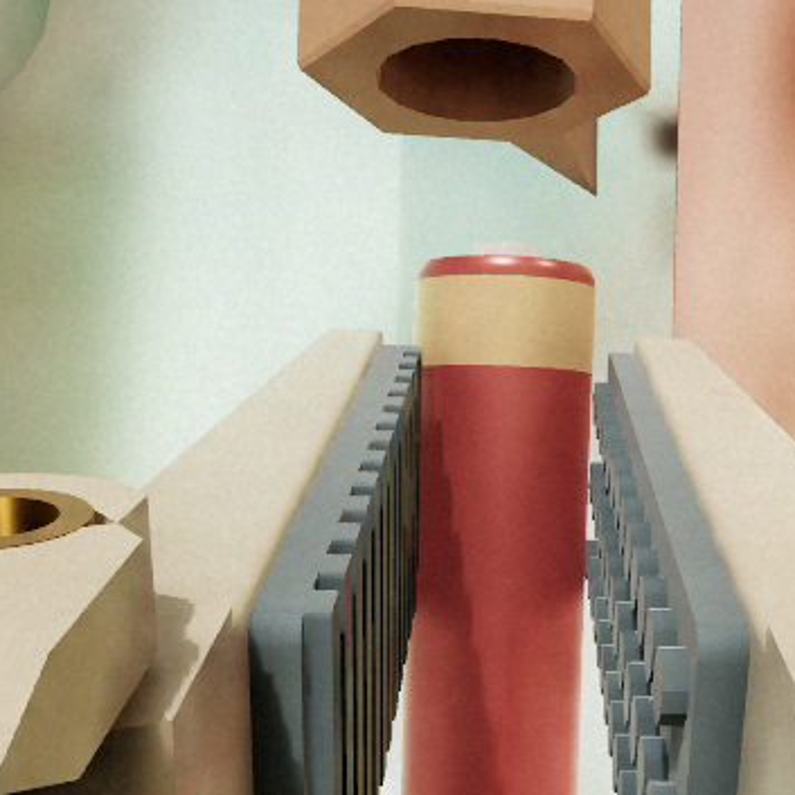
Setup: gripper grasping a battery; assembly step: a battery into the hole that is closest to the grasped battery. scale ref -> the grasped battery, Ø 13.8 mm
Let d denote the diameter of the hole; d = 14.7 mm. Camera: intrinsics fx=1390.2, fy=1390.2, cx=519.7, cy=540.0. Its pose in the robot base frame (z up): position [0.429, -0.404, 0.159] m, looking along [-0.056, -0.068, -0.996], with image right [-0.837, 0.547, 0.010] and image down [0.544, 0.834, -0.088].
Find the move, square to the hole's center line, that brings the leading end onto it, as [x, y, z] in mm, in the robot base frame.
[2.0, -1.3, 5.4]
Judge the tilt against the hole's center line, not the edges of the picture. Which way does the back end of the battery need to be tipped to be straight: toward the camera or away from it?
The back end needs to be tipped toward the camera.
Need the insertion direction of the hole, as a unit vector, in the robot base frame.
[-0.56, -0.83, 0.00]
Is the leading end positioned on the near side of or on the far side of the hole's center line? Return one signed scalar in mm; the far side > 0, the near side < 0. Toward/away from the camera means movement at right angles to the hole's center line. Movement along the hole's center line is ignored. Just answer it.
5.3
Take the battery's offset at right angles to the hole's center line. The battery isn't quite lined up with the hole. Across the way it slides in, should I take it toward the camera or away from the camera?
toward
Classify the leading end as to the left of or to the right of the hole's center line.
right
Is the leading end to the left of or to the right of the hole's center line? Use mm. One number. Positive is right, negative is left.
2.5
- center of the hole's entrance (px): (476, 82)
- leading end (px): (506, 246)
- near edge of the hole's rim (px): (476, 37)
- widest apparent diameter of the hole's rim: 201 px
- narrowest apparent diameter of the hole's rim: 83 px
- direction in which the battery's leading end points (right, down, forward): [0.03, -1.00, -0.05]
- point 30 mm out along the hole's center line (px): (468, 485)
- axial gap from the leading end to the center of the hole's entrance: 10.7 mm
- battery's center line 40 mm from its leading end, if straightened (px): (497, 770)
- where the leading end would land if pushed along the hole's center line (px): (509, 112)
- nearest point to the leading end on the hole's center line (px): (473, 224)
